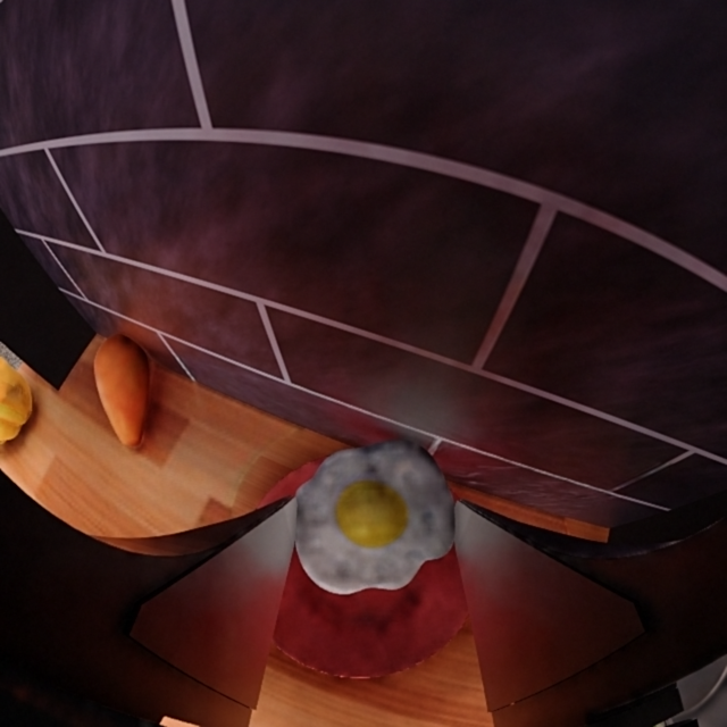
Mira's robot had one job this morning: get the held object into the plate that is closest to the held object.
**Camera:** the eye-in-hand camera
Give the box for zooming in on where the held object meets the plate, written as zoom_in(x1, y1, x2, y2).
zoom_in(160, 297, 590, 727)
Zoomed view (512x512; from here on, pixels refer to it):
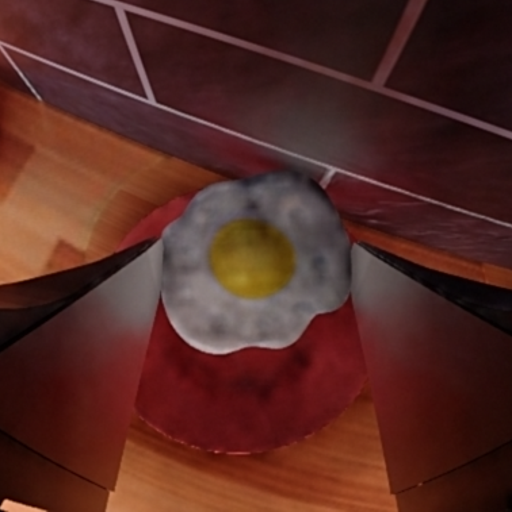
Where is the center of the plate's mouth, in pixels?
[242, 320]
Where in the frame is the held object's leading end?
[253, 261]
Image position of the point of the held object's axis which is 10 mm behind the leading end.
[254, 257]
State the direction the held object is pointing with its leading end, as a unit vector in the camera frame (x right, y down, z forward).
[0.00, 0.49, 0.87]
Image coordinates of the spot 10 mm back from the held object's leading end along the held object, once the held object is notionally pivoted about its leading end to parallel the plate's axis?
[254, 256]
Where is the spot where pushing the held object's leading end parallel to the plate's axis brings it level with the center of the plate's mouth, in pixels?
[252, 268]
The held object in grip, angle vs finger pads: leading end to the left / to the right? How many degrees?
0 degrees
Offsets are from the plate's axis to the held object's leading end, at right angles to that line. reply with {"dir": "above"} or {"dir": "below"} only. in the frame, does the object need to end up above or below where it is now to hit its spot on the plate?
{"dir": "below"}
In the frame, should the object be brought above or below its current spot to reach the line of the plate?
Below
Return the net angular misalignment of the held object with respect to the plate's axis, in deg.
1
